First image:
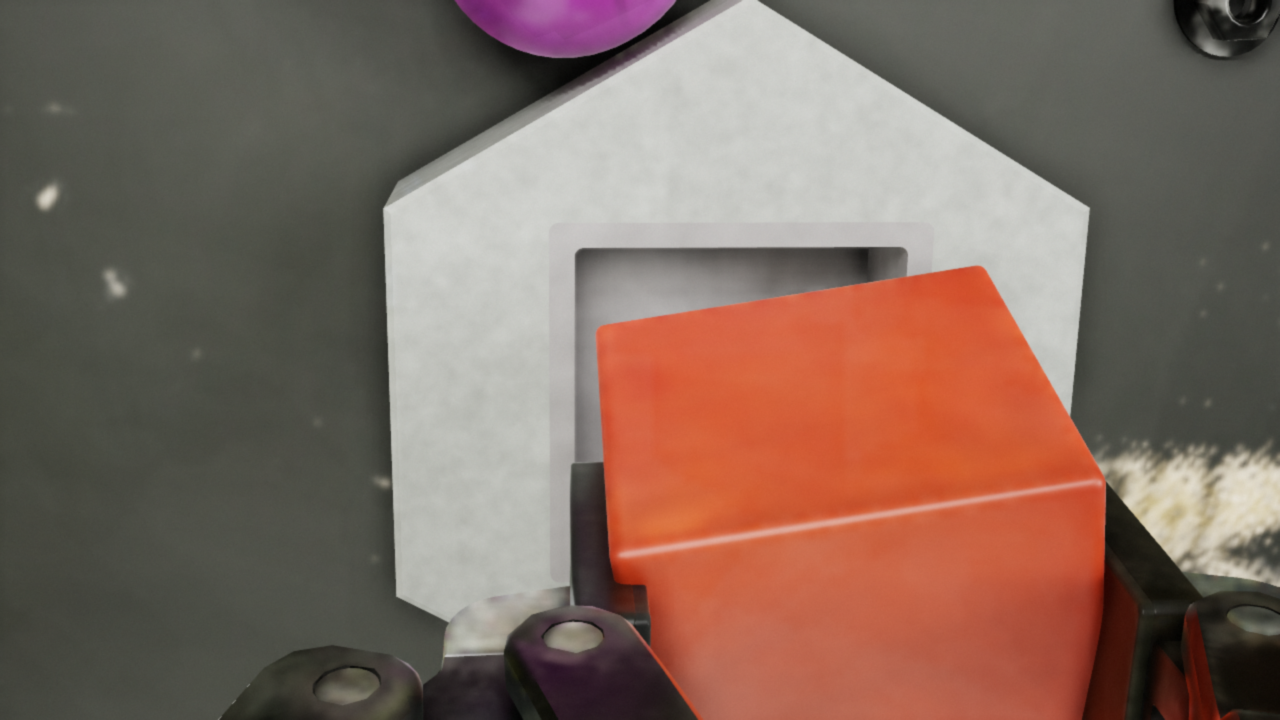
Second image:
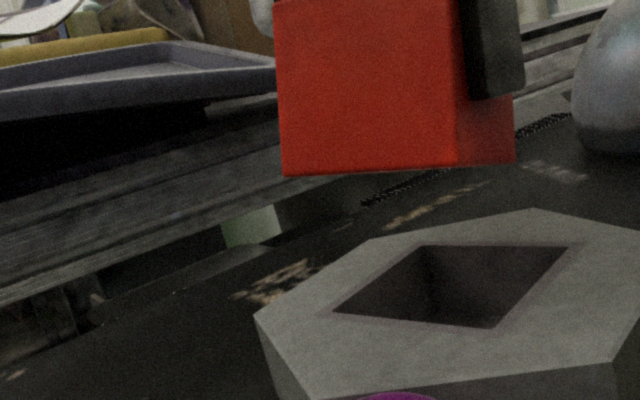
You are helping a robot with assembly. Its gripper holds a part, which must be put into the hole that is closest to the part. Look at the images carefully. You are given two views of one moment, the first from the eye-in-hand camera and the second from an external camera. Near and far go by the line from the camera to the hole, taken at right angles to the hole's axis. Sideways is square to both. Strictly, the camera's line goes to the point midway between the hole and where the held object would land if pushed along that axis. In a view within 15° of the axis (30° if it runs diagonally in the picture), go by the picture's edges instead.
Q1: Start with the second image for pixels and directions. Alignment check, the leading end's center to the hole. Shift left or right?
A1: right

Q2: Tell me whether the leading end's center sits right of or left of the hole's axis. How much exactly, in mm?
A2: left, 5.4 mm

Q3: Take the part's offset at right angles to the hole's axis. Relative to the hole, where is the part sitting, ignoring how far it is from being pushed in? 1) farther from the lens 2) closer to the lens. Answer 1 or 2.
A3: 2

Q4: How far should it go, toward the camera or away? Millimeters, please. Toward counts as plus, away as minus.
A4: -1.5 mm

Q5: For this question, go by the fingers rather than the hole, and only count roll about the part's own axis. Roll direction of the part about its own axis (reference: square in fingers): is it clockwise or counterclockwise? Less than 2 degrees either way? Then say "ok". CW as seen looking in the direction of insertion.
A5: counterclockwise

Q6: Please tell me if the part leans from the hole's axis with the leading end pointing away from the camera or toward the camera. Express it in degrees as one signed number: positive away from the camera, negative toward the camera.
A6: -12

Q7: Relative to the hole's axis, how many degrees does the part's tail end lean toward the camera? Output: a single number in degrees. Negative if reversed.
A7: -12

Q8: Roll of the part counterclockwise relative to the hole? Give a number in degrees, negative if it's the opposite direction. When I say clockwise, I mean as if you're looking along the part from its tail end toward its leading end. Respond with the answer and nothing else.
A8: 10

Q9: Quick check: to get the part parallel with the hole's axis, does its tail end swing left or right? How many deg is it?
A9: left, 10 degrees

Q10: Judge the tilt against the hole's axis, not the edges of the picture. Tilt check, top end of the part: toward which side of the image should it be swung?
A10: Left

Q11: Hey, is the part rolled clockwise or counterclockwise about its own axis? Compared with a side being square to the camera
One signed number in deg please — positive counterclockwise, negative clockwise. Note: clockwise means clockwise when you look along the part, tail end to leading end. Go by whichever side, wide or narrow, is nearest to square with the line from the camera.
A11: -25

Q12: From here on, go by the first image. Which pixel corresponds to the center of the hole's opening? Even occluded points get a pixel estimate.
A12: (738,406)

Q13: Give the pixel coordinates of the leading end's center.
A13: (805,449)

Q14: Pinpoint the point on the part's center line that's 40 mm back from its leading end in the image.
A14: (866,669)

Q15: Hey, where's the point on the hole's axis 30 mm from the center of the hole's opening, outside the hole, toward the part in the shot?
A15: (772,474)

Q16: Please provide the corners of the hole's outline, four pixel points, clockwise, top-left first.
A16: (574,247), (908,246), (889,553), (574,559)

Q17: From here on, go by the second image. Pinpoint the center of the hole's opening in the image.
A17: (450,279)

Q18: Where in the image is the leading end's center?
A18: (403,170)

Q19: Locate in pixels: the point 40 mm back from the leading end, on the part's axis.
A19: (395,17)

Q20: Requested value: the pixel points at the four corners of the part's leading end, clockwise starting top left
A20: (280,178), (458,166), (517,163), (367,173)

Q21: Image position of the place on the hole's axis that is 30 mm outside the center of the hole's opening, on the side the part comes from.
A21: (426,175)

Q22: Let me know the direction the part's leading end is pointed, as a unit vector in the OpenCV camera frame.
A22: [0.06, 1.00, 0.03]

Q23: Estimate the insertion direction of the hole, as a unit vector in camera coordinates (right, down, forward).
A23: [0.26, 0.94, 0.21]

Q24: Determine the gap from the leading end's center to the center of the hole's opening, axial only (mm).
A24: 33.1 mm

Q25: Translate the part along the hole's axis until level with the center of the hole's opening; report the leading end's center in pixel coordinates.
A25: (431,285)

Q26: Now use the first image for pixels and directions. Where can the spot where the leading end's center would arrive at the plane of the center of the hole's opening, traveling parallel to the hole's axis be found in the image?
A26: (762,378)

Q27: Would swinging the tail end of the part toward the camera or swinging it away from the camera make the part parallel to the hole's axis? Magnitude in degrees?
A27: toward, 13 degrees
